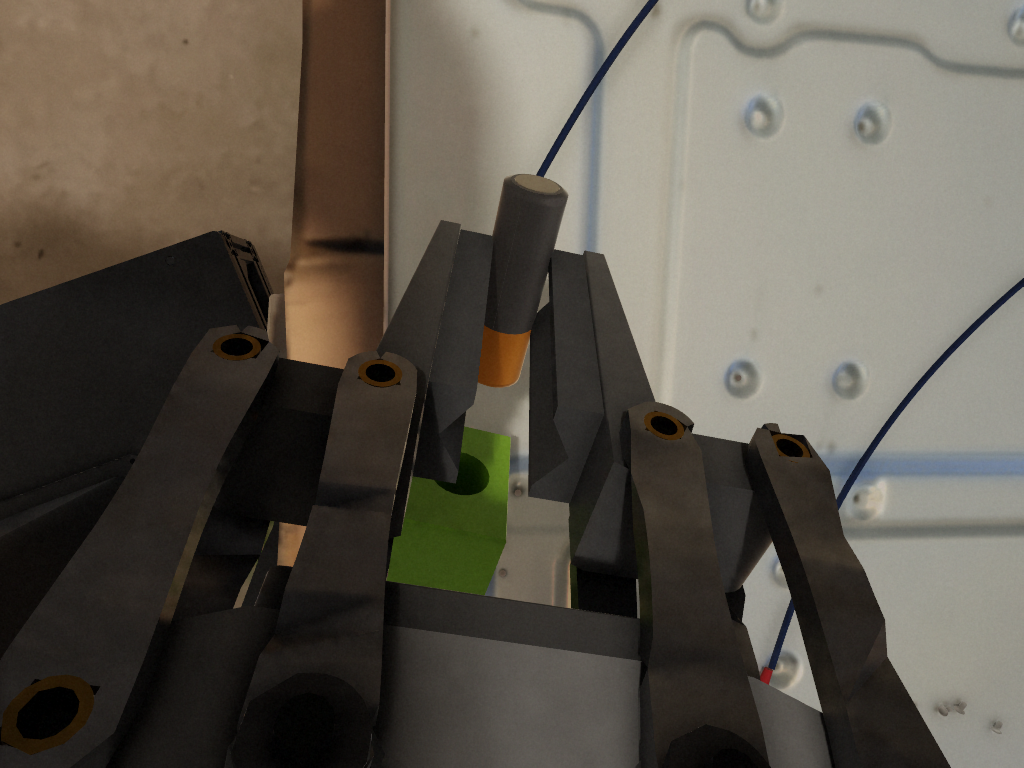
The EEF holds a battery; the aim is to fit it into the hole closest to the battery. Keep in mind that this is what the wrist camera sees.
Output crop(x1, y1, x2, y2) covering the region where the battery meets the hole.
crop(330, 170, 750, 590)
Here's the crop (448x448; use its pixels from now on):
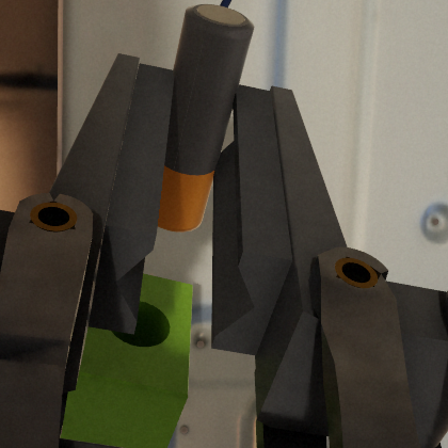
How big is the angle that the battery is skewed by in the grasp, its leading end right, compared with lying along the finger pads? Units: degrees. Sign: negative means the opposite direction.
0
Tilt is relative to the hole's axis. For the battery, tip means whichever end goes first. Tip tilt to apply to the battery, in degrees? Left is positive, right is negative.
+3°
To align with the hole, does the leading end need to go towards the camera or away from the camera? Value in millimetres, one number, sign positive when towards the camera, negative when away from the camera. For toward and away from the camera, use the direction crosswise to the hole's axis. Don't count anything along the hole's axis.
2.2
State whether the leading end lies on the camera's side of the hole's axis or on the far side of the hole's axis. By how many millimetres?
Far side, 2.2 mm
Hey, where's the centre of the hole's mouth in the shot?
[138, 322]
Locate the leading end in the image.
[171, 220]
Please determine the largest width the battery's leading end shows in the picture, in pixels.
52 px
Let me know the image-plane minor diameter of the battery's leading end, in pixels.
29 px
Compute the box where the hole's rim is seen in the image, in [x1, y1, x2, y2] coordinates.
[106, 300, 170, 347]
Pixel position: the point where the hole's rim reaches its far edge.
[145, 302]
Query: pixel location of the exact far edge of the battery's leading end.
[176, 206]
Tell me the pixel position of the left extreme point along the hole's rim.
[107, 313]
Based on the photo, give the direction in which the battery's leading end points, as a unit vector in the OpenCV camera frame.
[-0.21, 0.79, 0.57]
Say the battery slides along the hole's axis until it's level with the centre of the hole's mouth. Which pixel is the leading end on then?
[140, 317]
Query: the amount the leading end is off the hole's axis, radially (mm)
2.2 mm
